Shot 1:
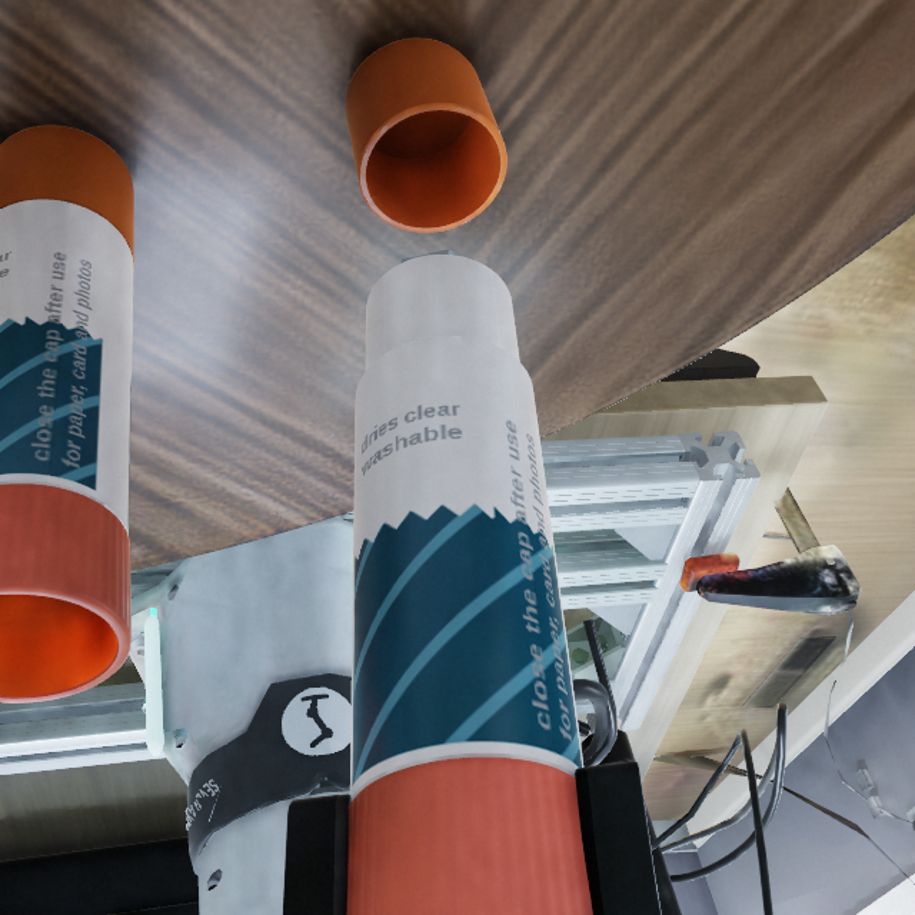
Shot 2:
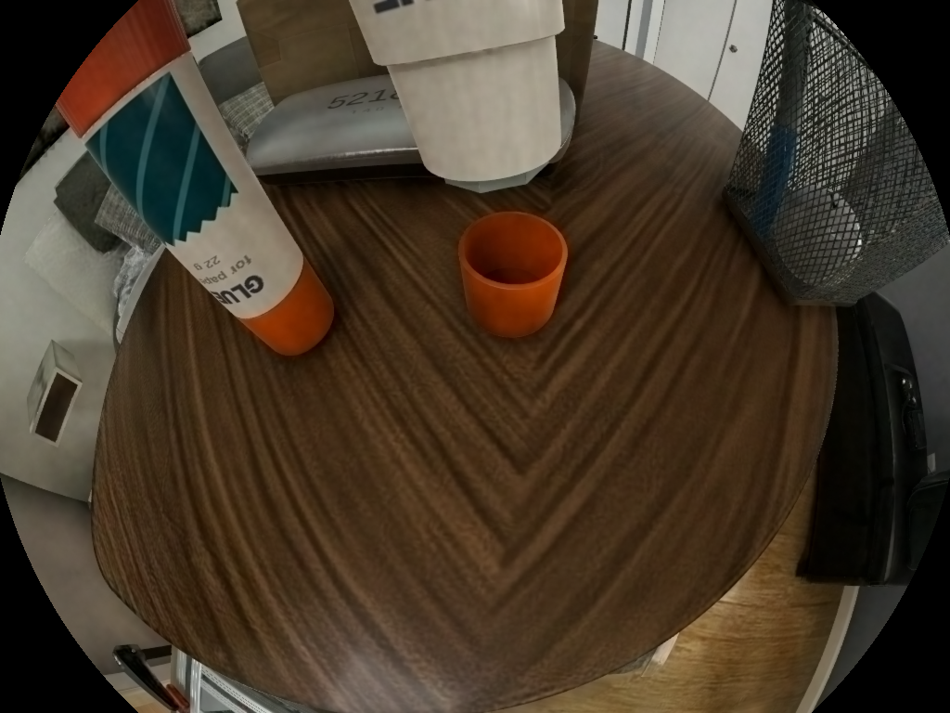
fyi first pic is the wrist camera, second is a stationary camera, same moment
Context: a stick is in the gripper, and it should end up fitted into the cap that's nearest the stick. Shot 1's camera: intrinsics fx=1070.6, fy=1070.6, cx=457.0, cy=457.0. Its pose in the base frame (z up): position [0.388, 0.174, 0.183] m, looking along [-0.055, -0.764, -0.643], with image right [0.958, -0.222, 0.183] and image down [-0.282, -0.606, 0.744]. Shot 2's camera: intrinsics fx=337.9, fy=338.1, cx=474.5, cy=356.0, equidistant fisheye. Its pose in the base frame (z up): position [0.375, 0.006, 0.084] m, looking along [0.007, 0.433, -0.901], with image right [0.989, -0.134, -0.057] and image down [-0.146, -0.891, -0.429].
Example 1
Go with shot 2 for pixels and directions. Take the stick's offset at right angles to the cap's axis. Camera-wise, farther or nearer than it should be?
Nearer
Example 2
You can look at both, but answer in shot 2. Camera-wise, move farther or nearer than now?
Farther
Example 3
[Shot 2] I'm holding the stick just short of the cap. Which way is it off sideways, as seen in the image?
Left.
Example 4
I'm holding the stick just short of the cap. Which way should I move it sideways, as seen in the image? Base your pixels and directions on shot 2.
Right.
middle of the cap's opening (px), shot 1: (433, 171)
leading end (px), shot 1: (438, 295)
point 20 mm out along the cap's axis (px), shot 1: (454, 242)
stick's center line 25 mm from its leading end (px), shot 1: (445, 409)
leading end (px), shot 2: (494, 161)
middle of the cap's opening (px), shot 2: (513, 245)
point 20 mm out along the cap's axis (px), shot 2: (515, 176)
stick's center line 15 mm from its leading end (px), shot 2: (477, 83)
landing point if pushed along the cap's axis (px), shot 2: (495, 260)
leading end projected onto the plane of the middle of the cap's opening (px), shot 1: (412, 198)
